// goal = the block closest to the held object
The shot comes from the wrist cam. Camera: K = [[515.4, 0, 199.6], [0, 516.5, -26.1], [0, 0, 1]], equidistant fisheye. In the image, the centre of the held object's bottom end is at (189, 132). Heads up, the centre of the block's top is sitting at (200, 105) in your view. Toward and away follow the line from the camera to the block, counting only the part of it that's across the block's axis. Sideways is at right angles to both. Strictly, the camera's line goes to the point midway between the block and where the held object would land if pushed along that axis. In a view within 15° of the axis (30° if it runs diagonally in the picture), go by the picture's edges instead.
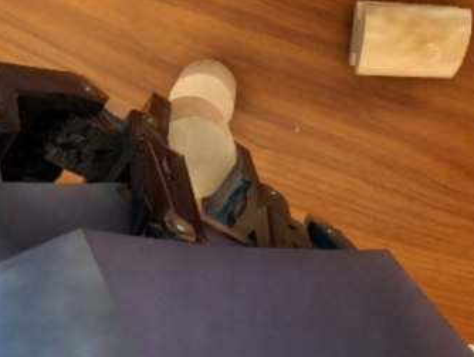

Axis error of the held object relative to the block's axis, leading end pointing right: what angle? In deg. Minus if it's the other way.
-7

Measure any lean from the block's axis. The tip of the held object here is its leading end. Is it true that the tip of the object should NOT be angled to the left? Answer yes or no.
yes

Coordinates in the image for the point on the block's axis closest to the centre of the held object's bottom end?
(190, 132)

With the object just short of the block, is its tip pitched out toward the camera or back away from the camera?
Back away from the camera

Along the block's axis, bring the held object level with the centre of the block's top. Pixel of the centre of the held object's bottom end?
(199, 105)

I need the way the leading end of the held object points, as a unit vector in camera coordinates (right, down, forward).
[-0.04, 0.01, 1.00]

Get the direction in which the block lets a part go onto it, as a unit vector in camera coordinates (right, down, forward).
[0.11, -0.04, 0.99]

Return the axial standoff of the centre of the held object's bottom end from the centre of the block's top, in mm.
35.6 mm
